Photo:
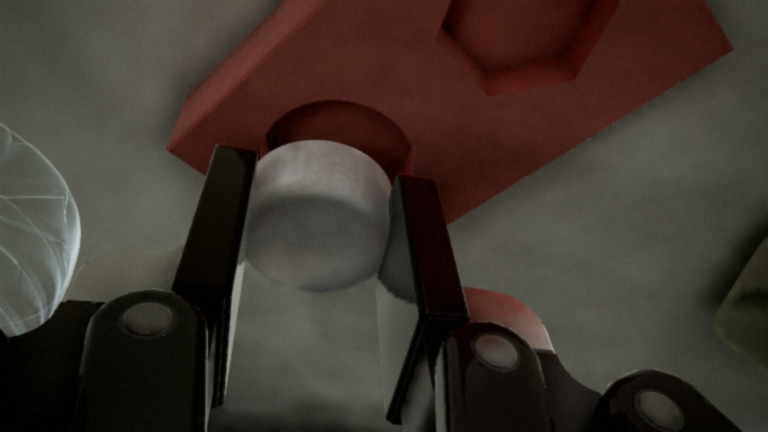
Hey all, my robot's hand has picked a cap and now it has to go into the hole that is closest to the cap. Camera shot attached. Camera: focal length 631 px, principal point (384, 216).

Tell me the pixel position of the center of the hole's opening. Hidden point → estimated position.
(337, 164)
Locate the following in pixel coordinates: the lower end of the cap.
(320, 197)
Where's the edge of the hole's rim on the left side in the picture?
(259, 155)
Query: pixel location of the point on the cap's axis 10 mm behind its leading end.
(315, 236)
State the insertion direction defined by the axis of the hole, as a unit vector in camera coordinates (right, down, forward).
[0.00, -0.70, 0.71]
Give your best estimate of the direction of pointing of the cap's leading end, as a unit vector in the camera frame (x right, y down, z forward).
[0.01, -0.70, 0.72]
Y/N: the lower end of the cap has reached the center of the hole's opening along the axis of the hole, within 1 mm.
No
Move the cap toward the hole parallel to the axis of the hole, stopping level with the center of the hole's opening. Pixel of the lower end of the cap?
(322, 179)
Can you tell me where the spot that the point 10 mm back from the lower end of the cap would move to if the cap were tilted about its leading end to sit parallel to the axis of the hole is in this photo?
(315, 236)
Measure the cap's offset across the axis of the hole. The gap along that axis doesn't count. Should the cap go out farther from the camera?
No
